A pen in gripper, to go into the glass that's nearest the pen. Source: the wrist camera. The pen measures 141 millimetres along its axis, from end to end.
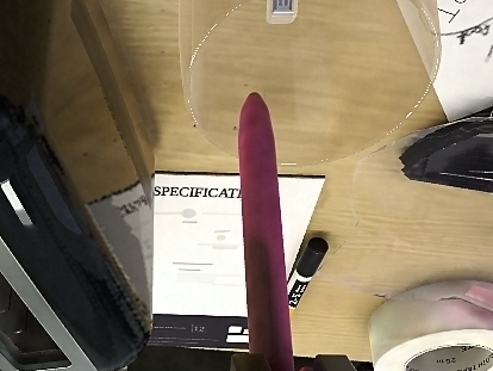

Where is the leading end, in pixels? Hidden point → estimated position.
(253, 93)
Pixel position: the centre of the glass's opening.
(307, 84)
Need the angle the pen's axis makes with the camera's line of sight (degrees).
45°
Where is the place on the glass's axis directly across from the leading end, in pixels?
(313, 134)
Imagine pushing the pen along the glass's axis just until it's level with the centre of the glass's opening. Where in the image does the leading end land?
(250, 41)
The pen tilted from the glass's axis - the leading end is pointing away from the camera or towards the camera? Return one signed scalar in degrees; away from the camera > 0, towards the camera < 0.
-2
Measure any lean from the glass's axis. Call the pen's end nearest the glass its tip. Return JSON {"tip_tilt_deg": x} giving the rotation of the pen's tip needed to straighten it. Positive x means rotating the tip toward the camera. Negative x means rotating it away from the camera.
{"tip_tilt_deg": -2}
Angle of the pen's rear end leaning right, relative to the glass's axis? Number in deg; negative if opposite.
0
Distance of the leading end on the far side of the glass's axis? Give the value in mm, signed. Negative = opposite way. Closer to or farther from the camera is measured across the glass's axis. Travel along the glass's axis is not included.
-20.3
